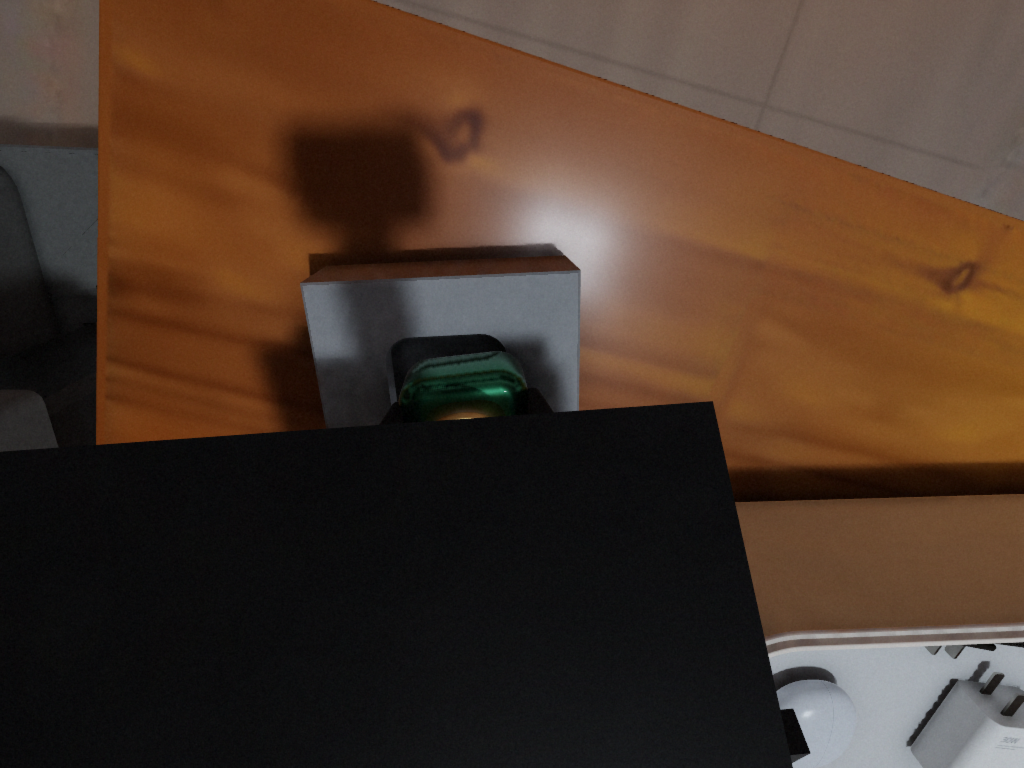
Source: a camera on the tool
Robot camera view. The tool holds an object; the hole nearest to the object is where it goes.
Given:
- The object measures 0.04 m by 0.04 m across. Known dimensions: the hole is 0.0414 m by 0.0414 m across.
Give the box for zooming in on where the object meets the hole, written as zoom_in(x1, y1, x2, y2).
zoom_in(320, 260, 590, 530)
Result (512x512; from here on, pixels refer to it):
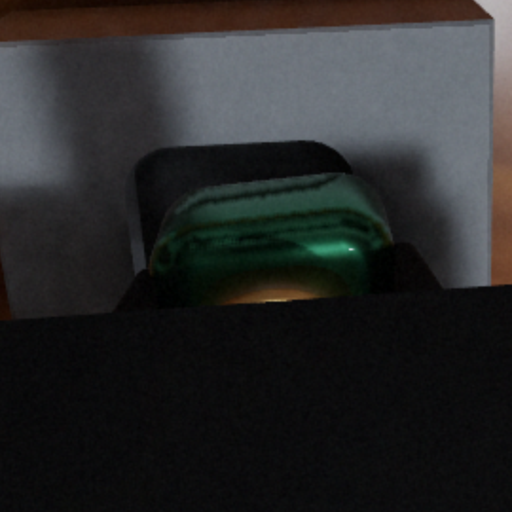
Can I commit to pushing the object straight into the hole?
No. Turn the object 4° clockwise, as seen from its tail end. Move the object 7 mm to the left and 4 mm toward the viewer. Then push it straight in.
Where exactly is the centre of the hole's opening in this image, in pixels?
(245, 251)
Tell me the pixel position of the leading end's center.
(282, 278)
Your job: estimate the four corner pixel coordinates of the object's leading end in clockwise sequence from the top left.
(158, 190), (377, 165), (396, 358), (193, 382)
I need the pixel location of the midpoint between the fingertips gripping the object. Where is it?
(278, 281)
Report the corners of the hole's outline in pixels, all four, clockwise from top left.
(118, 149), (353, 137), (361, 344), (145, 357)
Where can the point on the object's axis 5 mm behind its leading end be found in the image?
(282, 289)
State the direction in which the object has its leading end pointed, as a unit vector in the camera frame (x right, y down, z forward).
[-0.07, -0.37, 0.93]
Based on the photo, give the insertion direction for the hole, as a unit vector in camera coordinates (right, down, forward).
[-0.06, -0.37, 0.93]
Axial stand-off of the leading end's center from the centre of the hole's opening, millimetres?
2 mm
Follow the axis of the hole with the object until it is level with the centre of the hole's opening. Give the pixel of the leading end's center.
(282, 272)
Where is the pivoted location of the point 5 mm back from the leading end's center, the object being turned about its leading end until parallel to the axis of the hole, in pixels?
(281, 289)
